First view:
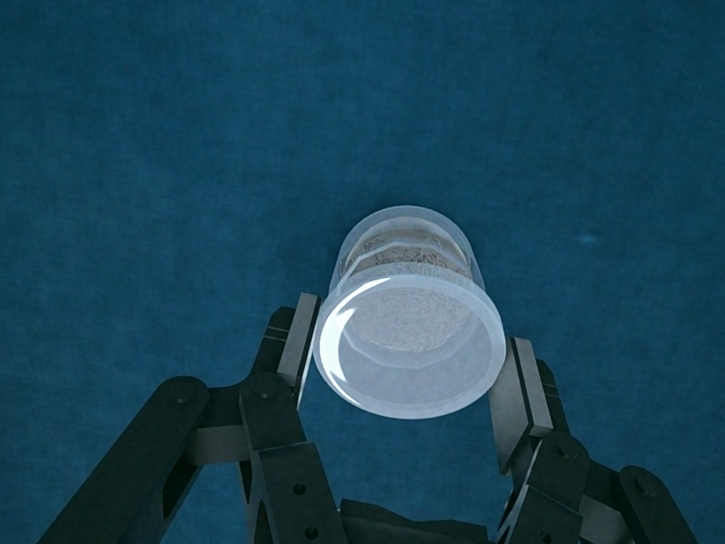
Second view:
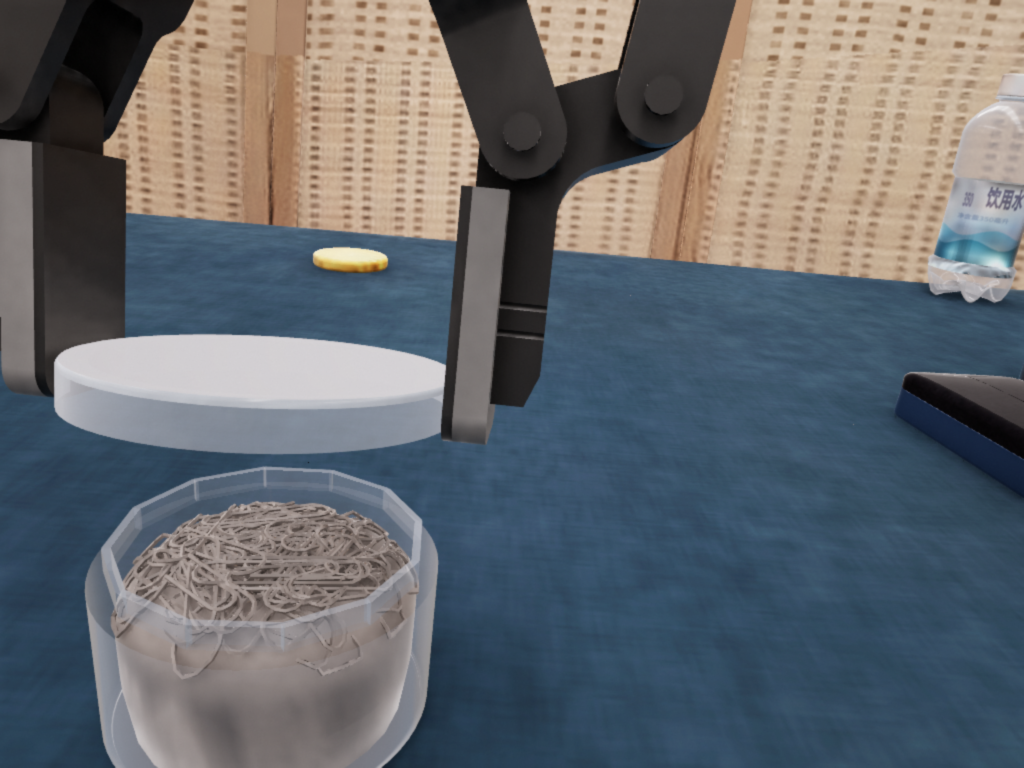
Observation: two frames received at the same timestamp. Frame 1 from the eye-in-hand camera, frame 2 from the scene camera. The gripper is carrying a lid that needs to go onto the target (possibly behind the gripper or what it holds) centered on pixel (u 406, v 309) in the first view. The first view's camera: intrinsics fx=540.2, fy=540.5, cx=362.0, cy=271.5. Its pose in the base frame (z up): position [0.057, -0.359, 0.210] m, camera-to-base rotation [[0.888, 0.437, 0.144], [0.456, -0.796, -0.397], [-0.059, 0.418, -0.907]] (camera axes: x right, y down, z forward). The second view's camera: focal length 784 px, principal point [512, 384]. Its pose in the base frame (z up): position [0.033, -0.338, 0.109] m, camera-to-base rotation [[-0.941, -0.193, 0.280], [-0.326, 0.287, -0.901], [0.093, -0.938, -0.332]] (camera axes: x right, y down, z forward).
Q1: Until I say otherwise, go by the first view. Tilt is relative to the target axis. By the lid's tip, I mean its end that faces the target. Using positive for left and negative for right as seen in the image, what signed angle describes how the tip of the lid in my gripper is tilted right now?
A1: -2°
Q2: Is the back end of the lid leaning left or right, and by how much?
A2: Left, 2°
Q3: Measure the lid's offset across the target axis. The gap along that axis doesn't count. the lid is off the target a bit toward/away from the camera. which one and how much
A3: toward, 2.6 mm
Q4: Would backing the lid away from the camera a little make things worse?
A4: No
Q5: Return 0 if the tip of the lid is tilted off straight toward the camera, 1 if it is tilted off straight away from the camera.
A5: 0
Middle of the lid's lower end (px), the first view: [407, 339]
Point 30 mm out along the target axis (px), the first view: [408, 354]
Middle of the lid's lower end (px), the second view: [269, 403]
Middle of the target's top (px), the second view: [272, 533]
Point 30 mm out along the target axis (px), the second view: [270, 372]
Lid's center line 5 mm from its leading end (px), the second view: [270, 373]
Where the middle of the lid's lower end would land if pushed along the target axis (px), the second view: [270, 541]
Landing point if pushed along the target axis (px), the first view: [406, 302]
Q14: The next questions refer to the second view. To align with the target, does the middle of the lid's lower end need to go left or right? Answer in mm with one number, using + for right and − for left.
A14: 0.3
